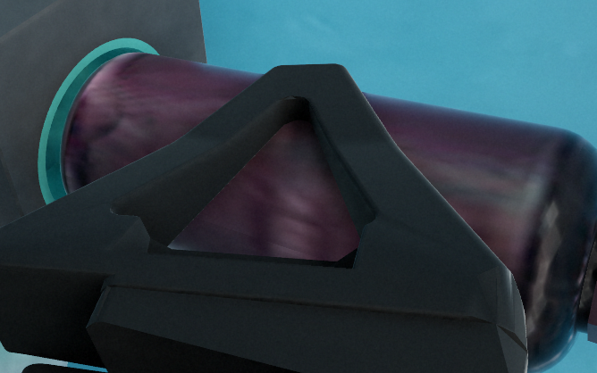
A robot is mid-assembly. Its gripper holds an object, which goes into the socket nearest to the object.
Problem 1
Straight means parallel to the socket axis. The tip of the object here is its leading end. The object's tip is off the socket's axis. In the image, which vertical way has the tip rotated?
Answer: Down
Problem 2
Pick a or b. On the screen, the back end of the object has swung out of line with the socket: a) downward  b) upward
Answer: b
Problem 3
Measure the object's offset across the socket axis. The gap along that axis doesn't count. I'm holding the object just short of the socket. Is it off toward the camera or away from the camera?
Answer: It's off toward the camera.
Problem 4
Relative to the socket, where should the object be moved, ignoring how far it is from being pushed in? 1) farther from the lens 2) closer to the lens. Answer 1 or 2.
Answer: 1
